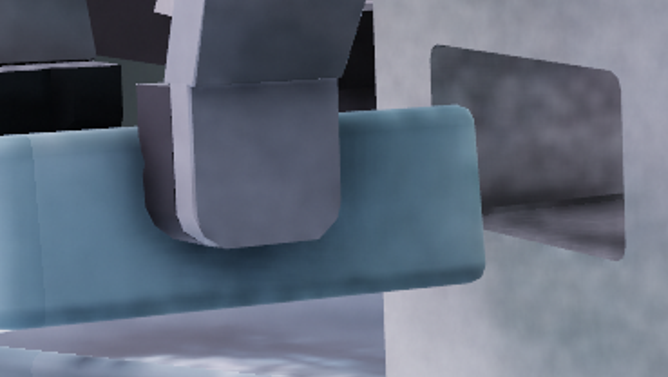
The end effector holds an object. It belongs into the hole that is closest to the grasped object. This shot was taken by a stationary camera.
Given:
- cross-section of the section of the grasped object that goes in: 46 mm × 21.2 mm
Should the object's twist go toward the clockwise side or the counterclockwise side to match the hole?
clockwise
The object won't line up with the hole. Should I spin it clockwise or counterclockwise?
Spin it 7.5° clockwise.
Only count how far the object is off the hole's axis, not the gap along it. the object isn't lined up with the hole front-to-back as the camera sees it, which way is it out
back, away from the camera
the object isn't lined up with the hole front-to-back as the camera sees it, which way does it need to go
forward, toward the camera
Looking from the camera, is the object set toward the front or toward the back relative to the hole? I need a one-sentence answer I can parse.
It is set toward the back.
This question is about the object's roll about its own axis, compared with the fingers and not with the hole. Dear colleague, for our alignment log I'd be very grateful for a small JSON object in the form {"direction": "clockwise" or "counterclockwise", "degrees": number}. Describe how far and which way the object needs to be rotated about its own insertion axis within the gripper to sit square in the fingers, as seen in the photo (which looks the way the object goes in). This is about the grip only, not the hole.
{"direction": "clockwise", "degrees": 4.9}
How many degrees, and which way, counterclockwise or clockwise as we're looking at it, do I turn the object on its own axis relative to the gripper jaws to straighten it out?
4.9 degrees clockwise
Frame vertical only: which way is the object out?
Toward the bottom
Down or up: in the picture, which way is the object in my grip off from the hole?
down
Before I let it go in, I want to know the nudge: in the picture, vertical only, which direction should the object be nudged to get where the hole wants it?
Up
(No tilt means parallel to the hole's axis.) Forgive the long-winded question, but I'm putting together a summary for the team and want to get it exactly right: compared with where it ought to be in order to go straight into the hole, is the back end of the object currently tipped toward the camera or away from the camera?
Toward
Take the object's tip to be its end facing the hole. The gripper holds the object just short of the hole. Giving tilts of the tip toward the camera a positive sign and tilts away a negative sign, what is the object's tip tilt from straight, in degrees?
-1.6°
